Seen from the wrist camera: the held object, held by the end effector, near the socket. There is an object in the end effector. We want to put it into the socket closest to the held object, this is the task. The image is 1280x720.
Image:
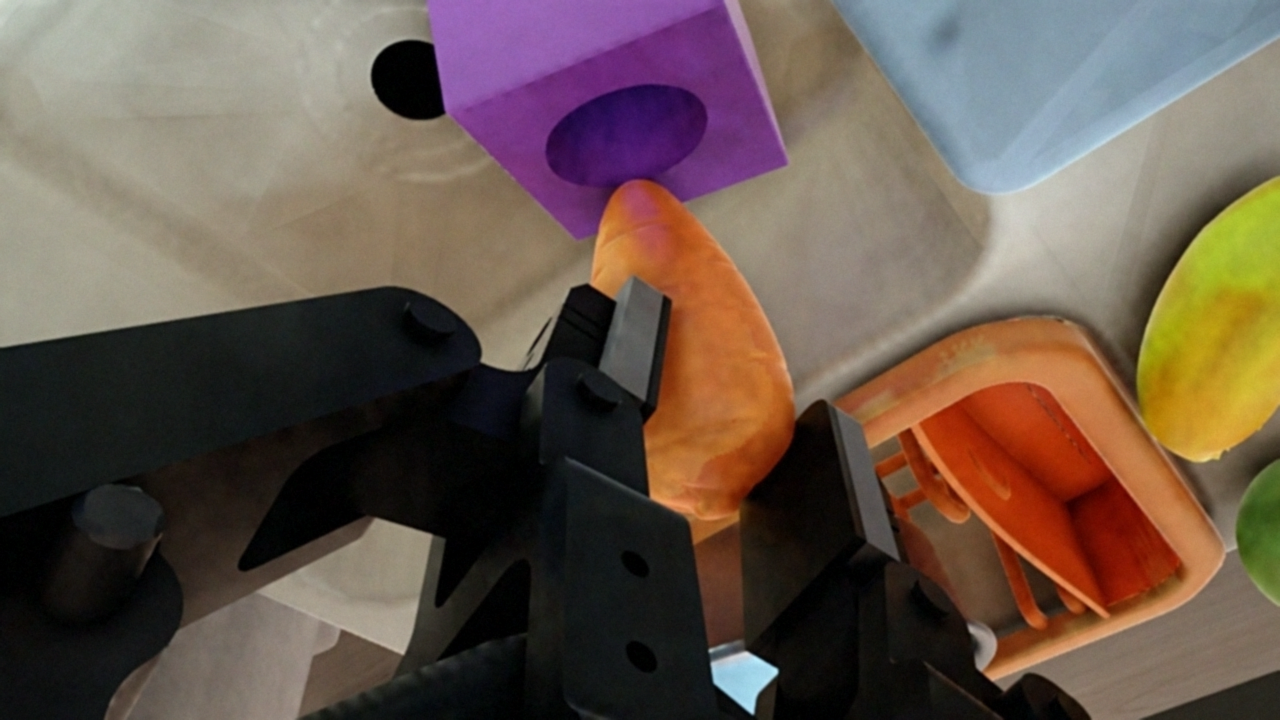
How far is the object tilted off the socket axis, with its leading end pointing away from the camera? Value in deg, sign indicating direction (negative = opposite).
0
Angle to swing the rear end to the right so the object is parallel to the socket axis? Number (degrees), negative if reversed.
-1
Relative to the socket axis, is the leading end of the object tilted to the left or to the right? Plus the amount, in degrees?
Left, 1°
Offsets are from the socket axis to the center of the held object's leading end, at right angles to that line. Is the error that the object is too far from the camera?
Yes
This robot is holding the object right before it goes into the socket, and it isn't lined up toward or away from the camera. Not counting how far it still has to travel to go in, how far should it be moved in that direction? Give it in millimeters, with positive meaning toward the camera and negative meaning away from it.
+14 mm
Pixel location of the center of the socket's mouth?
(627, 139)
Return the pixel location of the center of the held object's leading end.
(636, 185)
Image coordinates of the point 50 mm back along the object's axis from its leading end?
(708, 459)
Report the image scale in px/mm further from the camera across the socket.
3.5
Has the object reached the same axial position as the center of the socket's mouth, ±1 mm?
Yes
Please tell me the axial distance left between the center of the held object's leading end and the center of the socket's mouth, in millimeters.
0 mm
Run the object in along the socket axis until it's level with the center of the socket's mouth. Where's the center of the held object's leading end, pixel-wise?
(635, 183)
